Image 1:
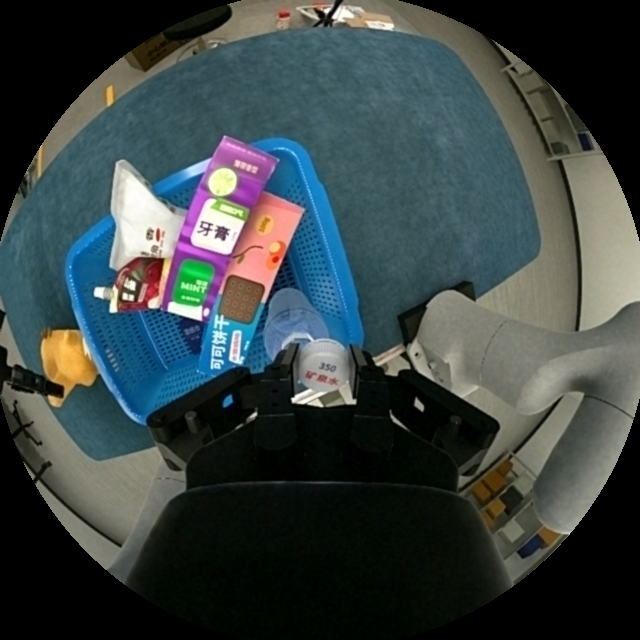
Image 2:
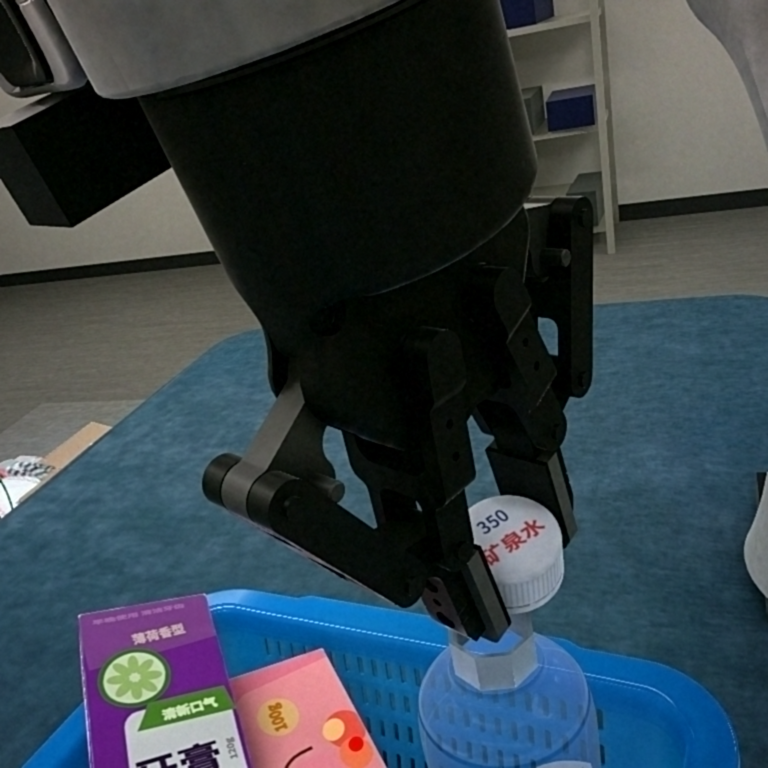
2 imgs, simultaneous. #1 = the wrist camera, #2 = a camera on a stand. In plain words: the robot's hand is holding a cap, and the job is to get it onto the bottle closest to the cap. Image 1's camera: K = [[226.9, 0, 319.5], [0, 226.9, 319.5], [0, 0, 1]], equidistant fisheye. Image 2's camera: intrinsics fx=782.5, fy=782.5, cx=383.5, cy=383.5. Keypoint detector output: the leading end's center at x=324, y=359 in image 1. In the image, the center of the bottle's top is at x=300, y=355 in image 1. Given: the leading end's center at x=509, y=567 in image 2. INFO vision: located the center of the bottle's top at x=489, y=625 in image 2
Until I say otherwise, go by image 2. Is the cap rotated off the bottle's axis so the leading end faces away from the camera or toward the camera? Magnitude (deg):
away, 16°
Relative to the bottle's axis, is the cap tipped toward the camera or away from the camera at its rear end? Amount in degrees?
toward, 16°
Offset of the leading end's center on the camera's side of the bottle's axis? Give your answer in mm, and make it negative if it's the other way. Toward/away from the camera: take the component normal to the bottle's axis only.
-11.6
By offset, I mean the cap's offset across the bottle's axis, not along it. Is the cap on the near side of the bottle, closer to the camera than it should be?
No
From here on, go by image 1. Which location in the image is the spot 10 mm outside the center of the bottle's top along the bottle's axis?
x=302, y=360
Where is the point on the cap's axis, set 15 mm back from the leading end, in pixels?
x=324, y=373
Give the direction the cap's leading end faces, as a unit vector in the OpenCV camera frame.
[0.01, -0.44, 0.90]
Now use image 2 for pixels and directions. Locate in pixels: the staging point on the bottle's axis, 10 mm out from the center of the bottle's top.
x=485, y=600
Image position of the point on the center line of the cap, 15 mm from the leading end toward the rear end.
x=506, y=538
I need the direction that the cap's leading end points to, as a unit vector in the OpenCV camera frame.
[0.17, 0.74, 0.65]
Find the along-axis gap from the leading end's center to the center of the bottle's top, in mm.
11.4 mm
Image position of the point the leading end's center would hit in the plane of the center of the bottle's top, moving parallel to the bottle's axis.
x=514, y=596
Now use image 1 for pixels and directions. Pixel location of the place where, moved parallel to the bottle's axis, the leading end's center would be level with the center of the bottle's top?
x=320, y=352
